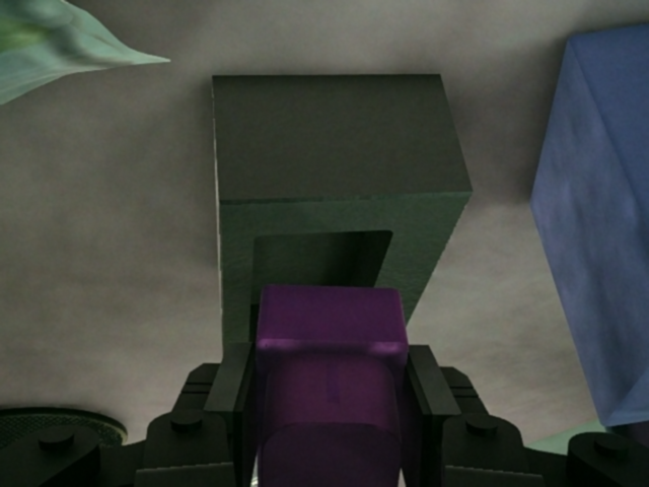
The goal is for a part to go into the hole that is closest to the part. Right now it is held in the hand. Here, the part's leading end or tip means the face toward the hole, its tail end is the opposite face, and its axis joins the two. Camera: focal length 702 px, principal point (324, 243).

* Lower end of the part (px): (325, 392)
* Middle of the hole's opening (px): (311, 299)
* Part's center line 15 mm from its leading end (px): (325, 441)
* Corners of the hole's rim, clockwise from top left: (254, 235), (394, 229), (352, 345), (248, 352)
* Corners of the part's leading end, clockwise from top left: (261, 283), (401, 287), (376, 481), (262, 479)
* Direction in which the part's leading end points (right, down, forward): [-0.01, -0.53, 0.85]
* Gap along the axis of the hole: 24.9 mm
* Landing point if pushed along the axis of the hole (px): (313, 299)

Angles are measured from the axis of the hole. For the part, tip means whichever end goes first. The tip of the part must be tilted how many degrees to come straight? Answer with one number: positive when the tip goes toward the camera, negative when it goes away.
+27°

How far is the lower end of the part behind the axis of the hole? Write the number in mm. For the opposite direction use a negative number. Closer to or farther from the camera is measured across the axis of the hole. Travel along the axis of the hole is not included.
0.2

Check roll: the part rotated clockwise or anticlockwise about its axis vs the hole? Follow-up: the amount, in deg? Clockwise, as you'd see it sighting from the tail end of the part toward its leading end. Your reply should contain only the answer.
Anticlockwise, 2°

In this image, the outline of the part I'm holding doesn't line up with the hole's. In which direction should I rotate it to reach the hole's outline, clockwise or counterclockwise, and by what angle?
Clockwise, 2°.

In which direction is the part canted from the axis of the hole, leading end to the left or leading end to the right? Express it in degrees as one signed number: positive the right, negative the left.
5

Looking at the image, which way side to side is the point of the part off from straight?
Right
